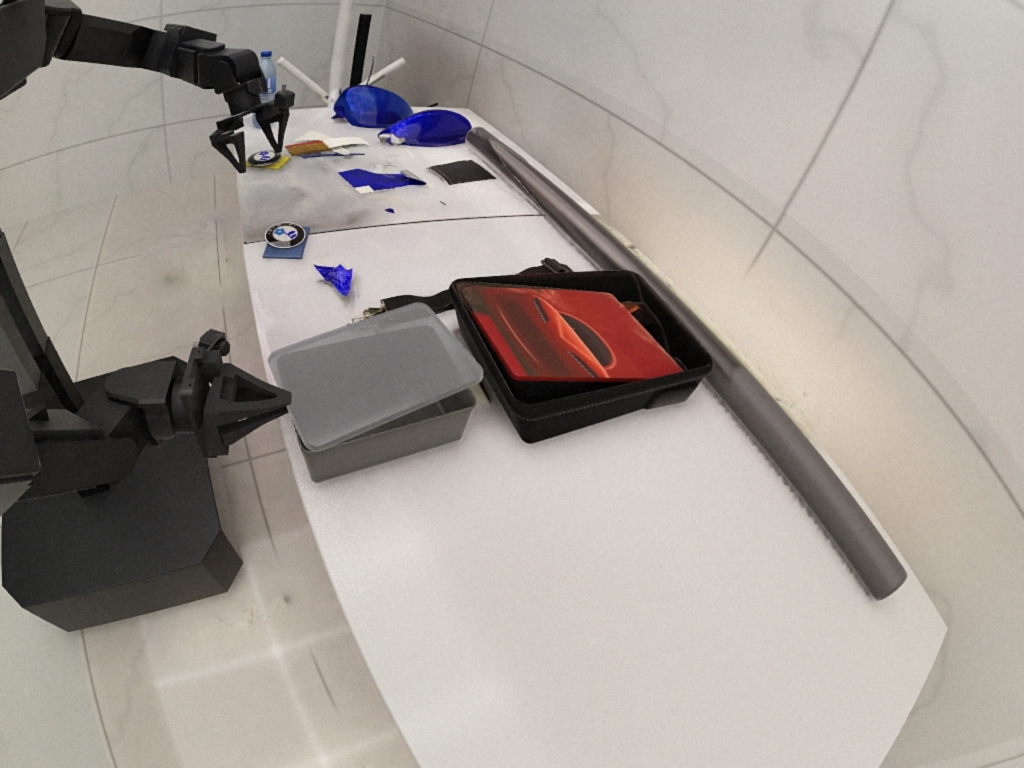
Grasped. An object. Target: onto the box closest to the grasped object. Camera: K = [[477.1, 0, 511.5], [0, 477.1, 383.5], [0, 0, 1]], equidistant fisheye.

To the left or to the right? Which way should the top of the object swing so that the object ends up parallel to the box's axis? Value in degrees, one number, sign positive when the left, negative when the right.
-5
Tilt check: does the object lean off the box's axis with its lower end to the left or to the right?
Right
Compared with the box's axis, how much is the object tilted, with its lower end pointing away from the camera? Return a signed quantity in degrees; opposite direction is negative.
-1
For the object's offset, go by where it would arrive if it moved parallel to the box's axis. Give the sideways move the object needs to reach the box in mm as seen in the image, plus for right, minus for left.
+2 mm
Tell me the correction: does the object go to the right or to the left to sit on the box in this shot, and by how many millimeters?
To the right, 2 millimeters
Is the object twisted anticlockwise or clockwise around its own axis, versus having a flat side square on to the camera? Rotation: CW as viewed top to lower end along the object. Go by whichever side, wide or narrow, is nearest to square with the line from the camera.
Anticlockwise
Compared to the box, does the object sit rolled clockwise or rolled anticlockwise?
Anticlockwise
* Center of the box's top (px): x=373, y=380
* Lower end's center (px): x=372, y=369
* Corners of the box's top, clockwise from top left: x=274, y=355, x=431, y=323, x=480, y=405, x=302, y=455
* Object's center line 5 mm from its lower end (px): x=372, y=365
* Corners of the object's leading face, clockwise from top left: x=265, y=359, x=423, y=304, x=487, y=379, x=309, y=455
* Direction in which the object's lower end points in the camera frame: [-0.16, 0.67, 0.72]
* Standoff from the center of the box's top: 20 mm
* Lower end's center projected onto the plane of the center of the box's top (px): x=372, y=381
